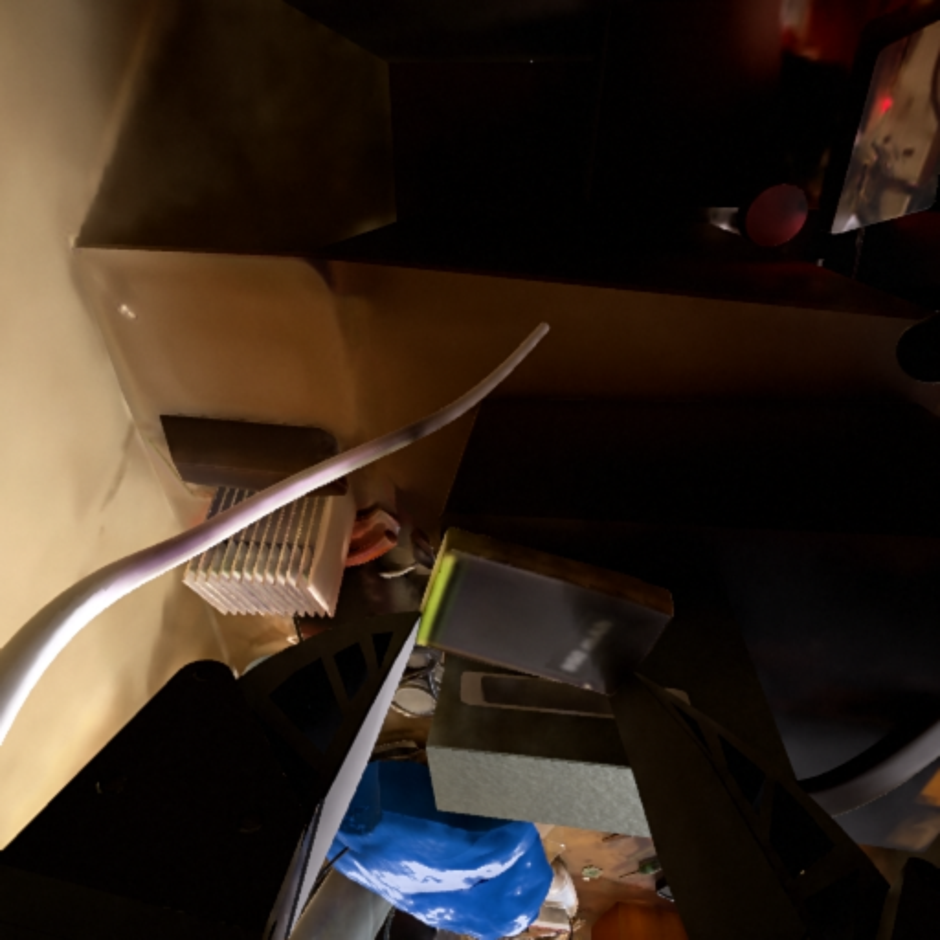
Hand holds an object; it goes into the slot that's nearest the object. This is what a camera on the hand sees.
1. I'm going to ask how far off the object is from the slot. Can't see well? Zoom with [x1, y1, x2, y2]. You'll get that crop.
[200, 360, 780, 940]
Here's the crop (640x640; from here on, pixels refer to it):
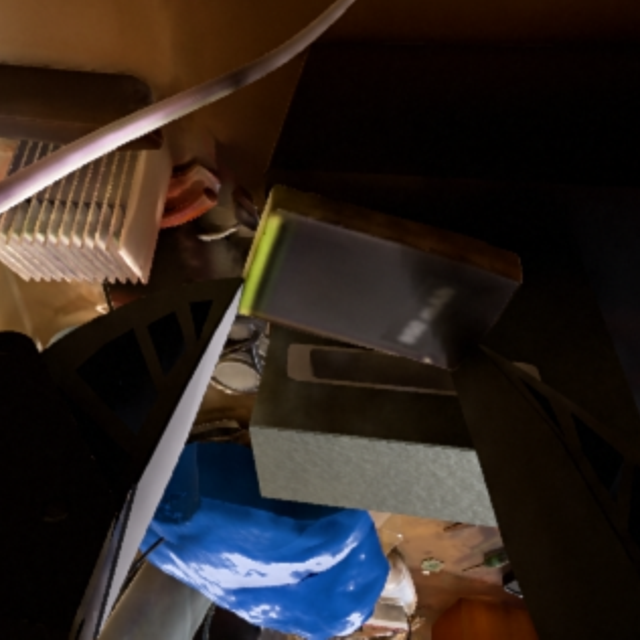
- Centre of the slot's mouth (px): (409, 371)
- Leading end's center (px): (348, 335)
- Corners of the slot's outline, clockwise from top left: (310, 348), (514, 365), (520, 397), (305, 377)
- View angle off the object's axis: 38 deg
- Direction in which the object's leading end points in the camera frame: [-0.19, 0.81, 0.56]
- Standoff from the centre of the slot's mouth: 36.7 mm
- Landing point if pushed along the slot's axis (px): (351, 425)
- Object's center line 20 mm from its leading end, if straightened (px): (346, 276)
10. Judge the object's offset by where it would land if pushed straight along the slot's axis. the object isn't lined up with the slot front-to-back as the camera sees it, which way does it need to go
back, away from the camera
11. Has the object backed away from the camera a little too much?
No
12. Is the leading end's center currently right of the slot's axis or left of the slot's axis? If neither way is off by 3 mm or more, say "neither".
Left
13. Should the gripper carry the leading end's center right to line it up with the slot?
Yes
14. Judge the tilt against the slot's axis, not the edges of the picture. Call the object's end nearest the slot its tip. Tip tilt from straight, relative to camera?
3° away from the camera.
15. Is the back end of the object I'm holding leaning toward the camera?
Yes.
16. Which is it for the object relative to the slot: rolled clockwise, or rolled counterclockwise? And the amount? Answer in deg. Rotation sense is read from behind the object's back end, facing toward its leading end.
1 deg counterclockwise
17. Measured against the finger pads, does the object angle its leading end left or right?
Right
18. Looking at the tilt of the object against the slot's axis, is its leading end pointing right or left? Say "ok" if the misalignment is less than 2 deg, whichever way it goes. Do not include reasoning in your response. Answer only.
Left
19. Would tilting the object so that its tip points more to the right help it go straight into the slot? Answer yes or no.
yes
